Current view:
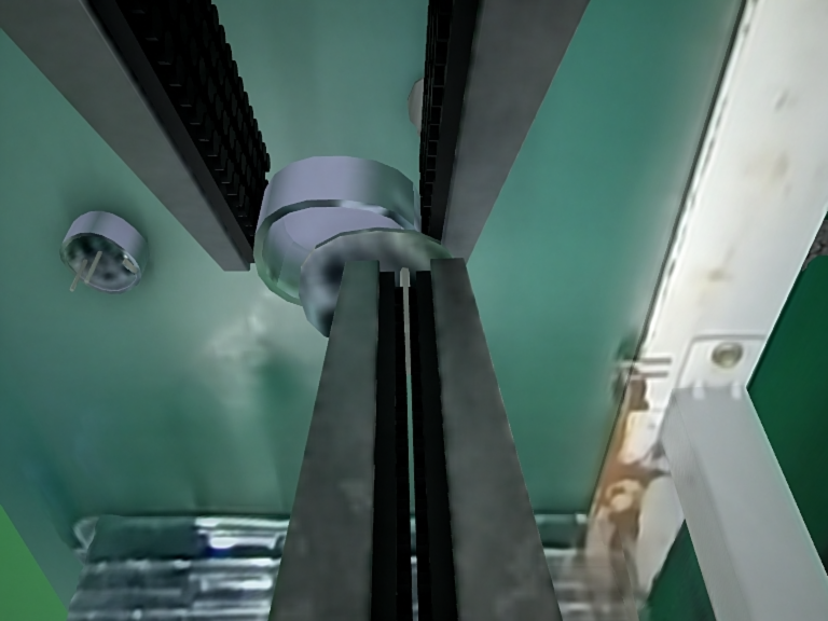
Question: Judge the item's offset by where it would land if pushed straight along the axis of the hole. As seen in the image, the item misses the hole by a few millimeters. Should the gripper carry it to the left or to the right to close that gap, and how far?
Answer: To the left, 6 mm
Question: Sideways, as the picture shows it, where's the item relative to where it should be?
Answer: Too far right
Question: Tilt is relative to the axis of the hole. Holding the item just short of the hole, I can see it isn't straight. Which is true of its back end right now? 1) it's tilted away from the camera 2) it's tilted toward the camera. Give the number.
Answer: 2
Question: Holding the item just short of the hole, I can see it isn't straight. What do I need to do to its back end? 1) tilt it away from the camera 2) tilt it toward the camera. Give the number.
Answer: 1
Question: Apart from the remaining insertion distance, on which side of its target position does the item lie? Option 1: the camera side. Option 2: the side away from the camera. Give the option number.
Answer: 1
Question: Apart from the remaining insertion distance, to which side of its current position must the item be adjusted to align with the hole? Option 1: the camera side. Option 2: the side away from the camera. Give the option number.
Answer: 2
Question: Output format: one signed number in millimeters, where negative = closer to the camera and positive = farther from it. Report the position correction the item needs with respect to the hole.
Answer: 2
